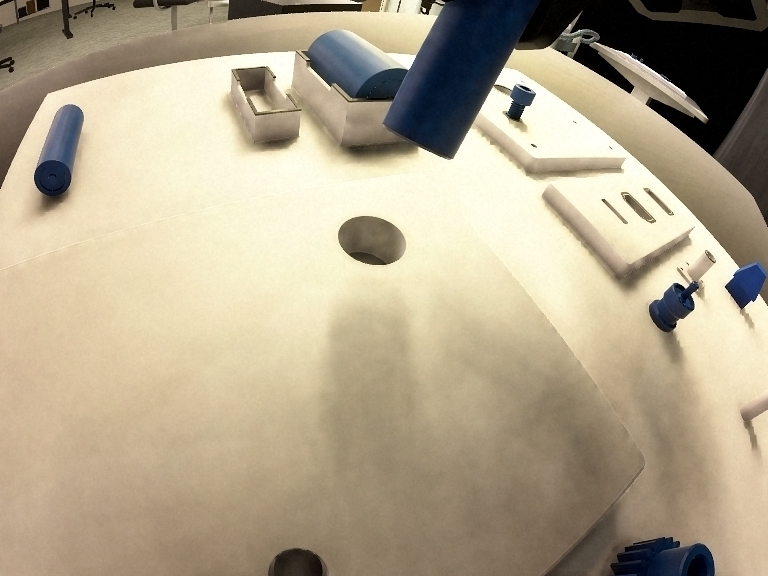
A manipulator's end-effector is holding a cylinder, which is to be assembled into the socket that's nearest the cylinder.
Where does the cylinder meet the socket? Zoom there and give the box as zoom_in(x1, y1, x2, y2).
zoom_in(180, 0, 640, 460)
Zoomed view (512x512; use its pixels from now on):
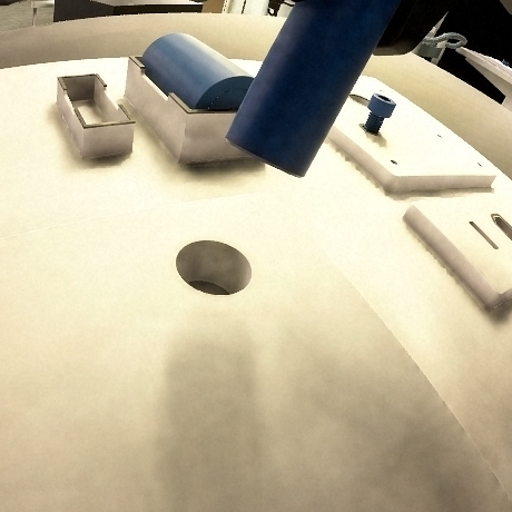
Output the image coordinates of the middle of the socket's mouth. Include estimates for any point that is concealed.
(214, 265)
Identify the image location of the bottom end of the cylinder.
(263, 158)
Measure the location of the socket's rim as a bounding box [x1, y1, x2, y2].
[176, 240, 251, 294]
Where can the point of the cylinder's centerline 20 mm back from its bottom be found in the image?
(314, 63)
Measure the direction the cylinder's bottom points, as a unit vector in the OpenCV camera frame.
[-0.43, 0.78, 0.44]
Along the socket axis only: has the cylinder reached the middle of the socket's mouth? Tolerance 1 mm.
no
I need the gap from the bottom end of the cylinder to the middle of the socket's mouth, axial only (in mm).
27
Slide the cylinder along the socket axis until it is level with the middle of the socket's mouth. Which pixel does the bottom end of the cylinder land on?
(230, 263)
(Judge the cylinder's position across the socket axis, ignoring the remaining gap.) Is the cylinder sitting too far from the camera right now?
Yes
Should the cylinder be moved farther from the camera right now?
No
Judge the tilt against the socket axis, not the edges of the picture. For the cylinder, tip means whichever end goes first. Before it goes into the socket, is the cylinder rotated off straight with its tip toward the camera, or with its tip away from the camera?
It's rotated with its tip toward the camera.
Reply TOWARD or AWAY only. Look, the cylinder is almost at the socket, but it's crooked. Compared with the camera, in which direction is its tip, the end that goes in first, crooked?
TOWARD
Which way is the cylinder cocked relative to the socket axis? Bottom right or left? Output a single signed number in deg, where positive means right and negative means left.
-10
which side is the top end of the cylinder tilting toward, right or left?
right
